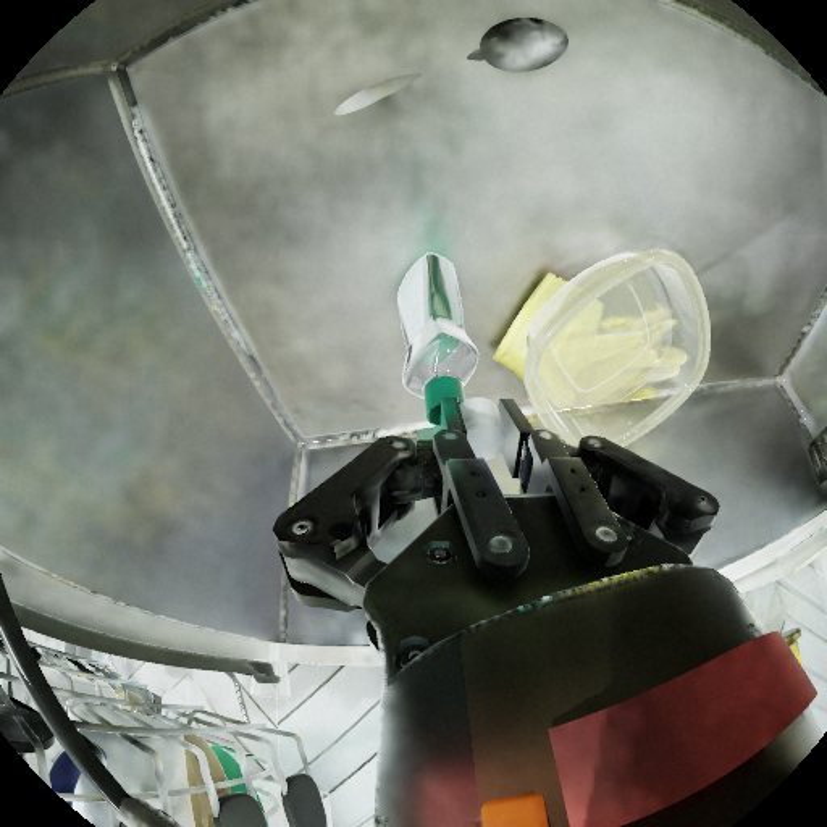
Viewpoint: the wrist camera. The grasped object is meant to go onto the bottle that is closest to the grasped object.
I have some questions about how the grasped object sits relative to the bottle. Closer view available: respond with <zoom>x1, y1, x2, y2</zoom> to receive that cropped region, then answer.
<zoom>400, 360, 570, 530</zoom>
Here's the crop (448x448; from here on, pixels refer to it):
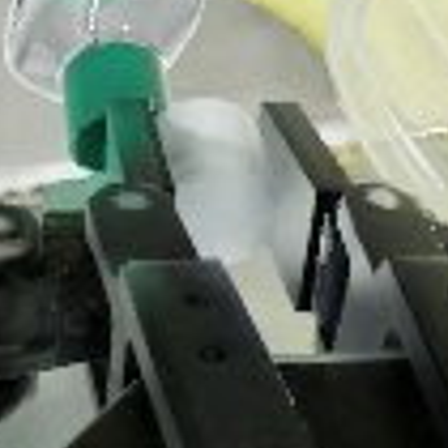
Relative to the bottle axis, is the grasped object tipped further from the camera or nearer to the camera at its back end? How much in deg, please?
13 degrees nearer
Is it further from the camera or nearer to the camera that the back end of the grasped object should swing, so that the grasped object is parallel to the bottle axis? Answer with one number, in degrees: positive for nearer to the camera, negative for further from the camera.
-13
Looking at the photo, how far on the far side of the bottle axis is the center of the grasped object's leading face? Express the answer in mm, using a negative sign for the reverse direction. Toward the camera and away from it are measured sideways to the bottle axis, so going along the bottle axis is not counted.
-0.6
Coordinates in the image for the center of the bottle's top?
(123, 144)
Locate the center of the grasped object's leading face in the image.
(198, 150)
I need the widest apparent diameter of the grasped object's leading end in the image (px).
127
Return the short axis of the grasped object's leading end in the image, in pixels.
97
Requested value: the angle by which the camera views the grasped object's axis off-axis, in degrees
41
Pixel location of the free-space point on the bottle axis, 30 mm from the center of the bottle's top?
(144, 287)
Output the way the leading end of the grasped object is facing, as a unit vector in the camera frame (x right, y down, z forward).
[-0.03, -0.63, 0.78]
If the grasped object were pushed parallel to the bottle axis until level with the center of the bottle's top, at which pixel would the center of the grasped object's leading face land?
(193, 128)
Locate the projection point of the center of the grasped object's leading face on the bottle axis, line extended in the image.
(126, 165)
